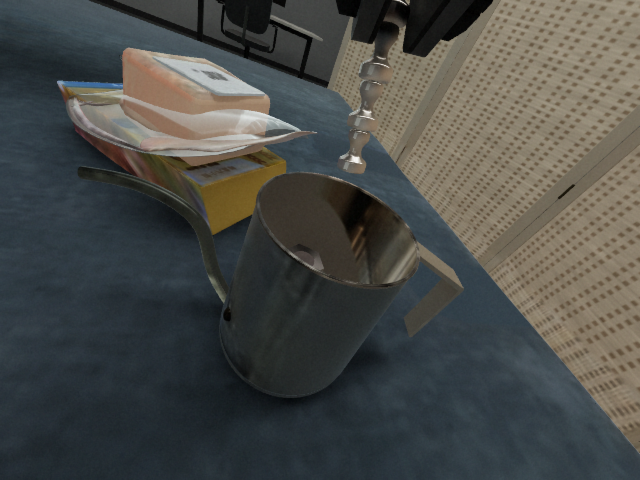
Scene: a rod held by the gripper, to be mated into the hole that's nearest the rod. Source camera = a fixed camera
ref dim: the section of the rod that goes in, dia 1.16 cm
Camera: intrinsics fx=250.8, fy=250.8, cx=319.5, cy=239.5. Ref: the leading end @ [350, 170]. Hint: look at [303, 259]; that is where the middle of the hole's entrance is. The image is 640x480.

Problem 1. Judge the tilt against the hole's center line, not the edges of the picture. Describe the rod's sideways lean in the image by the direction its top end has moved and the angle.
Left, 10°
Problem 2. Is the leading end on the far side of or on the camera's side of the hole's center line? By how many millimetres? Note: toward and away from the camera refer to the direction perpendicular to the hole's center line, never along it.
far side, 1.5 mm
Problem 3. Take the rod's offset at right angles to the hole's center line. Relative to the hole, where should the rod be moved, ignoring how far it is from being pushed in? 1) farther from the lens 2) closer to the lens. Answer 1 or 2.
2
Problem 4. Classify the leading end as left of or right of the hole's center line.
right
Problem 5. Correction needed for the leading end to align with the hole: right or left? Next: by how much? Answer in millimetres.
left, 3.1 mm
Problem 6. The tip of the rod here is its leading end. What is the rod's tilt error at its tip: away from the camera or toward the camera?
The tip is off by 10° toward the camera.
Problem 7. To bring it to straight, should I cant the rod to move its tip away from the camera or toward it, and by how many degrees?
Tip away from the camera, 10°
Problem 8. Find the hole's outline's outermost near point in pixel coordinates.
[300, 266]
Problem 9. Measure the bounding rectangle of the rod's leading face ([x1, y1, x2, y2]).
[336, 166, 363, 174]
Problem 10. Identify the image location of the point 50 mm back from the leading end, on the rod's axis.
[390, 15]
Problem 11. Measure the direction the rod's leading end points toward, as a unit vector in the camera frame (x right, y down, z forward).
[-0.20, 0.86, 0.47]
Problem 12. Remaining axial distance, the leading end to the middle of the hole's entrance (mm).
55.2 mm
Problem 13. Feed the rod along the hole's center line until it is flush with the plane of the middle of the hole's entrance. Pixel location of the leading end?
[309, 259]
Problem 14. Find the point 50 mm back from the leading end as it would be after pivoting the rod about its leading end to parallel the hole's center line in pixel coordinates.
[419, 17]
